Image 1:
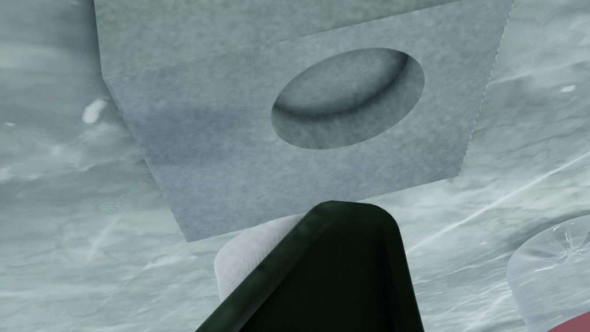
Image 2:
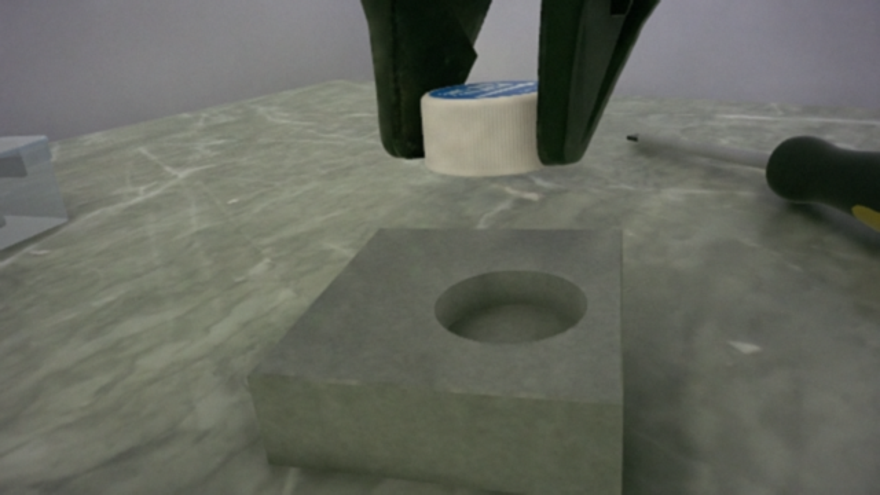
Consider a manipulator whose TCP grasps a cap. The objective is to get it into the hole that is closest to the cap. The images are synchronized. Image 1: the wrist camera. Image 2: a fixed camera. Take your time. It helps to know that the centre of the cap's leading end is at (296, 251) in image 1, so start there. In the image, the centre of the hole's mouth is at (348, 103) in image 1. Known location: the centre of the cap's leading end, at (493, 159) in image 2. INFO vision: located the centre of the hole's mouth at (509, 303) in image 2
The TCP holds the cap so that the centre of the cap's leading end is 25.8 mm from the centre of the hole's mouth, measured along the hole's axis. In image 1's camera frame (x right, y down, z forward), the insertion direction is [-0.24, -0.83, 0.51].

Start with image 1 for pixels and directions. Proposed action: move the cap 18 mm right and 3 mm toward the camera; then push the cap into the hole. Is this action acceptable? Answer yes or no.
No. Tilt the cap's back end 2° right, pivoting on its leading end. Then make that move, and push it straight in.
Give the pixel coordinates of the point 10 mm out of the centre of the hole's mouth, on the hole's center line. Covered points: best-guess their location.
(363, 144)
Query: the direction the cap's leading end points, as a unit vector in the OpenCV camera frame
[-0.19, -0.84, 0.51]
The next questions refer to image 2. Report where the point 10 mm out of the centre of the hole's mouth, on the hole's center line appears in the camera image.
(507, 259)
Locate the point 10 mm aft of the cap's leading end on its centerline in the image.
(491, 112)
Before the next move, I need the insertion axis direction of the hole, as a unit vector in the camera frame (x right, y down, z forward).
[0.10, 0.92, 0.39]
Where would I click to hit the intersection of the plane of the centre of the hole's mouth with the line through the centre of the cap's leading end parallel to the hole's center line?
(501, 267)
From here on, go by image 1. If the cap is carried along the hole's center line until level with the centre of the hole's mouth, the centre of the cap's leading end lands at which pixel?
(265, 137)
